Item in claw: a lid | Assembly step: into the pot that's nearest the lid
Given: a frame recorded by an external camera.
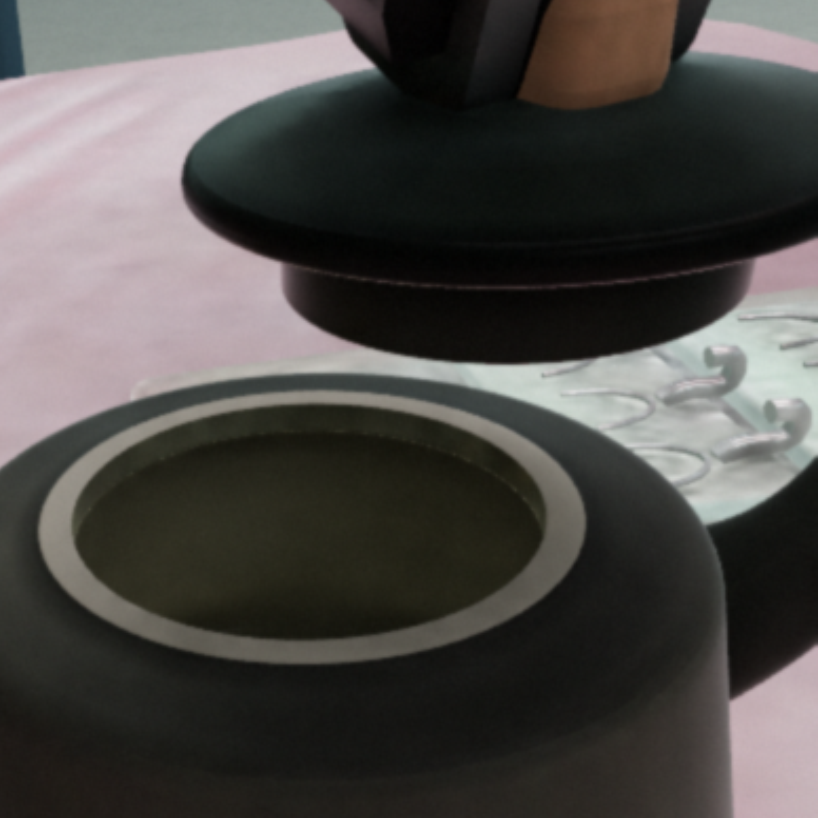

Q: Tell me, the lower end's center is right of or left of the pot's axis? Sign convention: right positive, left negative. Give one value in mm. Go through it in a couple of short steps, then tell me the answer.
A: Lower end at (503, 272), pot at (299, 503)
Gap along the axis ≈ 25.4 mm
Pushed straight in, it lands at (484, 501)
Its miss has a component of 185.1 px right
Scale that way ≈ 9.6 px/mm
Offset = 185.1 / 9.6 = 19.3 mm
Final answer: 19.3
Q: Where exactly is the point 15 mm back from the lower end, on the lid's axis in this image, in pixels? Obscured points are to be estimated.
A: (516, 112)
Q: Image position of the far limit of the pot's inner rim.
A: (314, 401)
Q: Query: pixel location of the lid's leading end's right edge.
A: (748, 264)
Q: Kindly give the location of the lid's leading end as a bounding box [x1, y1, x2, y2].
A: [280, 198, 752, 366]
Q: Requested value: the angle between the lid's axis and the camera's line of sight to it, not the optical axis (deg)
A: 68 degrees
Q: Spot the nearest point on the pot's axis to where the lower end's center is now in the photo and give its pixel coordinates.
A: (297, 283)
